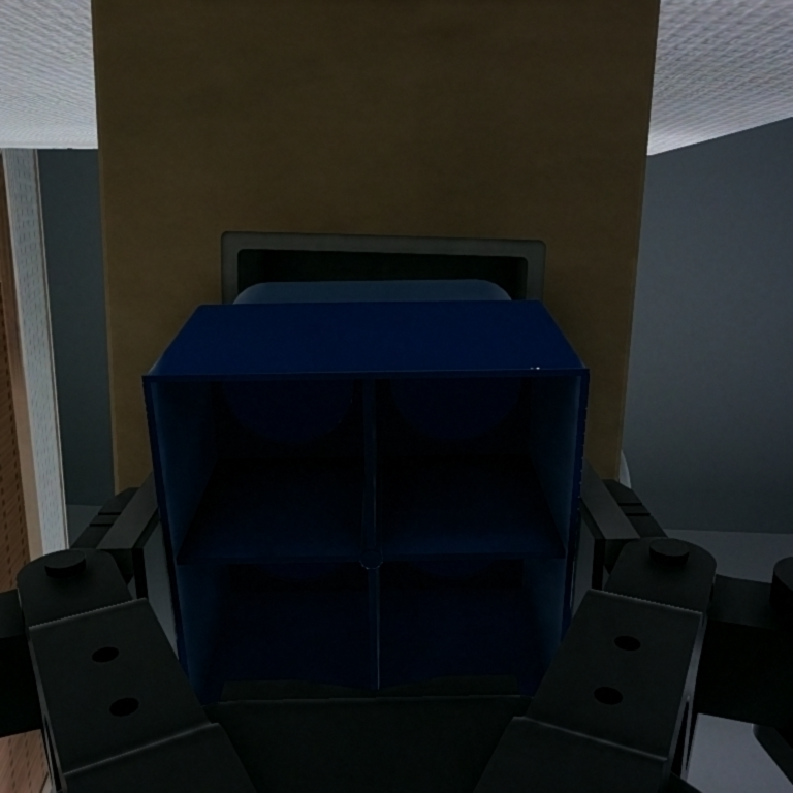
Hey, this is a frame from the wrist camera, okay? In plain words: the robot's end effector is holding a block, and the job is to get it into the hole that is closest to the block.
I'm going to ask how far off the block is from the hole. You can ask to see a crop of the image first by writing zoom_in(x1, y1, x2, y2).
zoom_in(110, 200, 590, 680)
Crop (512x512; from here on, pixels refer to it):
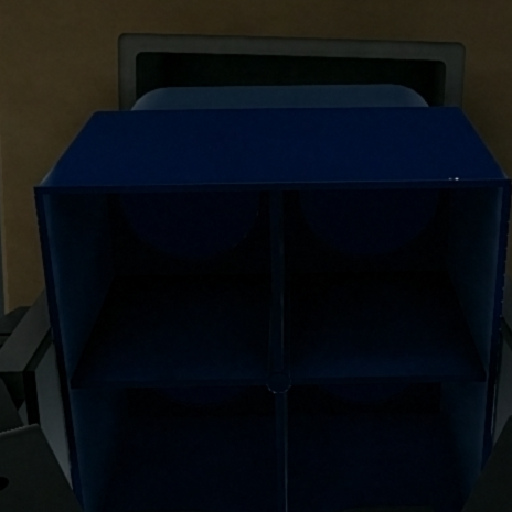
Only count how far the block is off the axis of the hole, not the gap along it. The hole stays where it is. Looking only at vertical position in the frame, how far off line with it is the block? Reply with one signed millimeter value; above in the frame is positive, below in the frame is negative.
-2.7 mm
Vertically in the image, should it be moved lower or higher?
Higher
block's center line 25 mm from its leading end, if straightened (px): (270, 260)
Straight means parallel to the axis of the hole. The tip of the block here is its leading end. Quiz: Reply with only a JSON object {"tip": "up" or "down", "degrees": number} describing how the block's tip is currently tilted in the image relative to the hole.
{"tip": "up", "degrees": 9.8}
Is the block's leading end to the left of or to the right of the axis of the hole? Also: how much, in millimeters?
0.2 mm left
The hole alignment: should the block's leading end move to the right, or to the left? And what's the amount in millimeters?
0.2 mm right
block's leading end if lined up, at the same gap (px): (283, 215)
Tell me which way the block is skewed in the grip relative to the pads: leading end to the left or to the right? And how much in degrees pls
0.5 deg right
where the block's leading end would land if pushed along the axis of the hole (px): (285, 220)
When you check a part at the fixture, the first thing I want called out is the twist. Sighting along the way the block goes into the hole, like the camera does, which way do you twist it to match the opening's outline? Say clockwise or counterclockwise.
clockwise
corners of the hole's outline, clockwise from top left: (135, 51), (446, 60), (428, 356), (139, 343)
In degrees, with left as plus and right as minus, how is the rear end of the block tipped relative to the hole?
-4.4°
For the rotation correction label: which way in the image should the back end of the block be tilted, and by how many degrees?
Left, 4.4°
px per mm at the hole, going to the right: 4.7
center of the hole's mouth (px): (286, 208)
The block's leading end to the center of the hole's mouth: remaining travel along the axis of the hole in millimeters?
Hard to tell when looking along the axis: probably 0 to 13 mm. A look from the side would settle it.
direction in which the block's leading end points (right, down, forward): [-0.02, -0.37, 0.93]
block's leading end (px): (282, 227)
